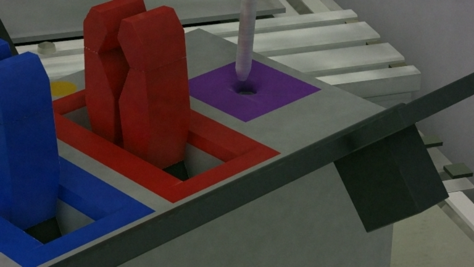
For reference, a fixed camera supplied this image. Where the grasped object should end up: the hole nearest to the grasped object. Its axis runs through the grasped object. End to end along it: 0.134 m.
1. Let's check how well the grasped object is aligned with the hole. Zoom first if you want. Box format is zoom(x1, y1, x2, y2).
zoom(210, 20, 330, 140)
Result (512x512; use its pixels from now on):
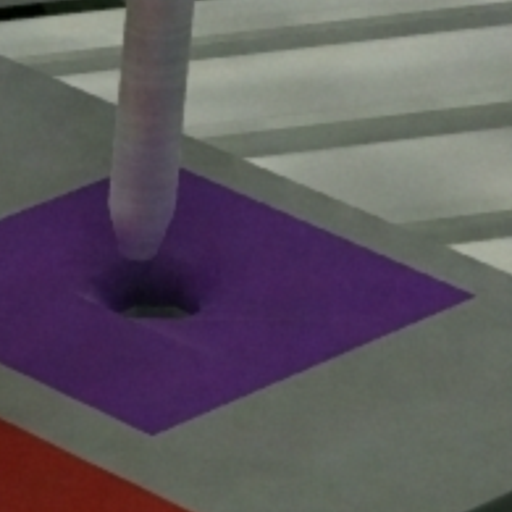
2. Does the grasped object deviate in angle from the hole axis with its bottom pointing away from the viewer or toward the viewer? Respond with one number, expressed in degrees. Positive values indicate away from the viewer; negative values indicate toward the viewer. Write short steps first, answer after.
Bottom at (137, 255)
10 mm back along its center line: (148, 130)
If it were straight, that would be at (139, 133)
The difference has a component of 3.5 px away from the viewer
At about 5.5 px/mm, that's 3.5 / 5.5 = 0.6 mm
Its rear end leans asin(0.6 / 10) = 3° that way, so its bottom points toward the viewer
So: -3
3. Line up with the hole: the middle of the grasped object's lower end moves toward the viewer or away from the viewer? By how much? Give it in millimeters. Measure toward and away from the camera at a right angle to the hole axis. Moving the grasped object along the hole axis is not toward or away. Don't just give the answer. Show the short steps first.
Bottom at (137, 255), hole at (155, 289)
Gap along the axis ≈ 1.5 mm
Pushed straight in, it lands at (137, 273)
Its miss has a component of 15.5 px away from the viewer
Scale that way ≈ 5.76 px/mm
Offset = 15.5 / 5.76 = 2.7 mm
So: toward, 2.7 mm
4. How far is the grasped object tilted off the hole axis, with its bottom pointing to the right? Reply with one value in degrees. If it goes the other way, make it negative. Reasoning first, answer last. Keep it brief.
Bottom at (137, 255)
10 mm back along its center line: (148, 130)
If it were straight, that would be at (139, 133)
The difference has a component of 9.1 px to the right
At about 13.47 px/mm, that's 9.1 / 13.47 = 0.7 mm
Its rear end leans asin(0.7 / 10) = 4° that way, so its bottom points to the left
So: -4
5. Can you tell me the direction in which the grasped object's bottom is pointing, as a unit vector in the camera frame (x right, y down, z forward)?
[-0.08, 0.91, 0.41]
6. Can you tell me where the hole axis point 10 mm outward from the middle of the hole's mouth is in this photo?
(158, 167)
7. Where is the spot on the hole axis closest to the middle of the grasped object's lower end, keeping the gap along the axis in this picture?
(156, 271)
